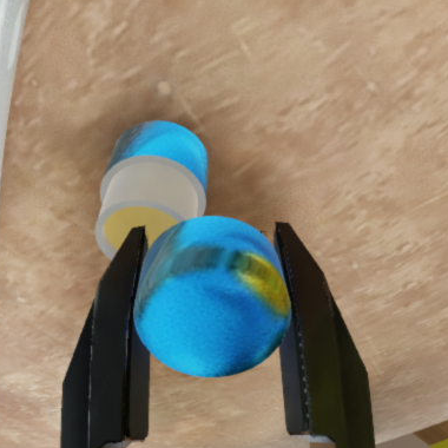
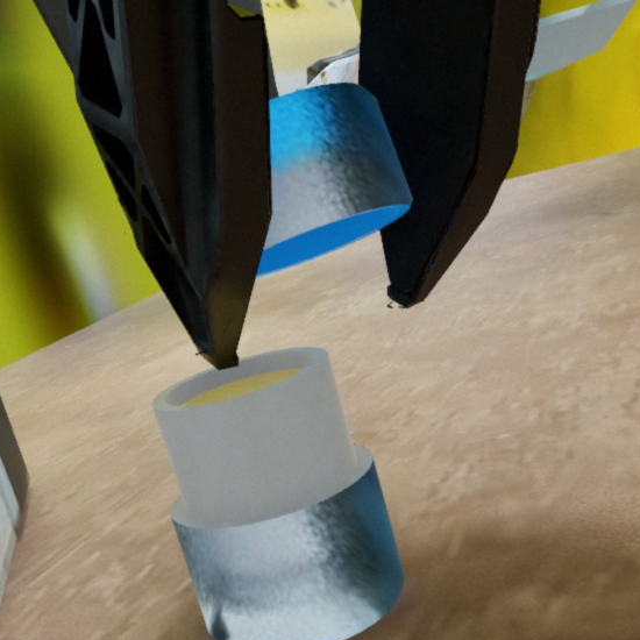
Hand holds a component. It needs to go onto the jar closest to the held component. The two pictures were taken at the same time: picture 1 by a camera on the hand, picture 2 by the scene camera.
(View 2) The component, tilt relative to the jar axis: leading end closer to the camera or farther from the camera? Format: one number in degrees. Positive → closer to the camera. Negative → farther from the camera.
15

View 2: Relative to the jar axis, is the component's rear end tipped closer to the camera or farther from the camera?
farther

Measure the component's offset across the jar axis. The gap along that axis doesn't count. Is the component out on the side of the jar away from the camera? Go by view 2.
Yes

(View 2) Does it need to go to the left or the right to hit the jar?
left

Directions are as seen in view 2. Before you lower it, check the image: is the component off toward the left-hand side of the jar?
No

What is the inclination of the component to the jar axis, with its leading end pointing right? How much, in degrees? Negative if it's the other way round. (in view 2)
4

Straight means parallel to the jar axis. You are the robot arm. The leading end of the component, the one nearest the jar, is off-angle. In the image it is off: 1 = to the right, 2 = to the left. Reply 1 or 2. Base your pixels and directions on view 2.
1
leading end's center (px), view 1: (211, 276)
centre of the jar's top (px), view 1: (143, 239)
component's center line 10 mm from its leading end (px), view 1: (212, 300)
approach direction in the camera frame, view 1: [0.03, -0.56, 0.82]
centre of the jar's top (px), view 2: (239, 377)
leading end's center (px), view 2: (311, 246)
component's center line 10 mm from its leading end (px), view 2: (288, 183)
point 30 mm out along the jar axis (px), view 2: (179, 175)
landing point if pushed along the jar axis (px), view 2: (335, 335)
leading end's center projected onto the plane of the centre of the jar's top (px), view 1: (213, 236)
